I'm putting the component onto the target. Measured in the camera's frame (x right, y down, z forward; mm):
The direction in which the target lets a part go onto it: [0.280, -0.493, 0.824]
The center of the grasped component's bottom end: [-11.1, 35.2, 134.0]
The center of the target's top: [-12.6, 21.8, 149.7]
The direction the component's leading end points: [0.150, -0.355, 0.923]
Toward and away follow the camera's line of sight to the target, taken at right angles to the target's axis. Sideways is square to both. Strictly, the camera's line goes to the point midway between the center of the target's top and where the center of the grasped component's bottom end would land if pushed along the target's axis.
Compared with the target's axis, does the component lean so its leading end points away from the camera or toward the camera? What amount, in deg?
away, 12°
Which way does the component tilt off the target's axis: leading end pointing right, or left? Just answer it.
left
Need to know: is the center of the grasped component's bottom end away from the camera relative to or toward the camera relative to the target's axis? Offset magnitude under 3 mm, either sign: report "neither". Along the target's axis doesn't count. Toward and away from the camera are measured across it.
neither
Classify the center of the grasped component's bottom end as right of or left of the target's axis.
right
